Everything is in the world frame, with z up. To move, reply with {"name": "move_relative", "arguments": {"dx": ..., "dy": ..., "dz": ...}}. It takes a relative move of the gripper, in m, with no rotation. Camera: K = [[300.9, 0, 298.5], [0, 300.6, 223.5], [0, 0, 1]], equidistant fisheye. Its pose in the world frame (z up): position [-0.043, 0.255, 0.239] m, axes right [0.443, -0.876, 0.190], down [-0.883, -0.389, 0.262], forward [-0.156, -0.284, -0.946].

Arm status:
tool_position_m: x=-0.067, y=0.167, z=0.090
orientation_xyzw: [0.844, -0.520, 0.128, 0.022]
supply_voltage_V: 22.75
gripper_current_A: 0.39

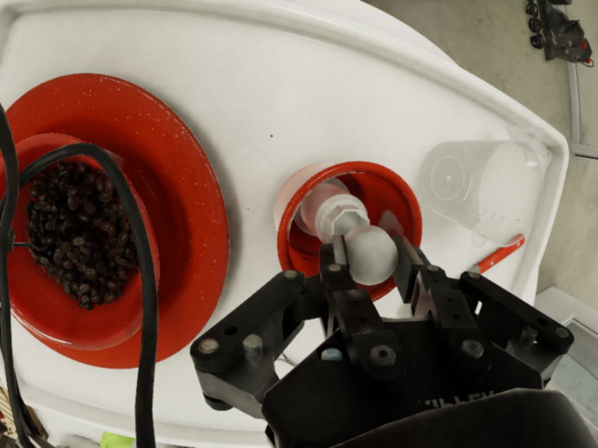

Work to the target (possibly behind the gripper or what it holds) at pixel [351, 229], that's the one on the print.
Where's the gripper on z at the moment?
0.090 m
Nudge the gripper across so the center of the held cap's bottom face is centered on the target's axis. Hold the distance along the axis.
{"name": "move_relative", "arguments": {"dx": 0.007, "dy": 0.007, "dz": 0.000}}
